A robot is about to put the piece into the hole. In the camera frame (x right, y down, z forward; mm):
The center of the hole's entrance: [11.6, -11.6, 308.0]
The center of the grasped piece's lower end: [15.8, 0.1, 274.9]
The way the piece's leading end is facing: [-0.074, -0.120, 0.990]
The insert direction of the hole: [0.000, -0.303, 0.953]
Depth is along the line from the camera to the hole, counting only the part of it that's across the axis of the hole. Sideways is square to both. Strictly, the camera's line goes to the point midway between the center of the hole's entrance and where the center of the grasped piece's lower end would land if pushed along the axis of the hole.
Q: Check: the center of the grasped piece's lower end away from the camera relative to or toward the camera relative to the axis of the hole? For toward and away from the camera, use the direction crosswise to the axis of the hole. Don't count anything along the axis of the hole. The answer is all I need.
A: away
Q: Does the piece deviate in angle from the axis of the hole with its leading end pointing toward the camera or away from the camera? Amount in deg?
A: away, 10 degrees
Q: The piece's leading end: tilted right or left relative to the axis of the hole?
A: left
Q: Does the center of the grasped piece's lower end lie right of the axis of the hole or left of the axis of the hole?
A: right
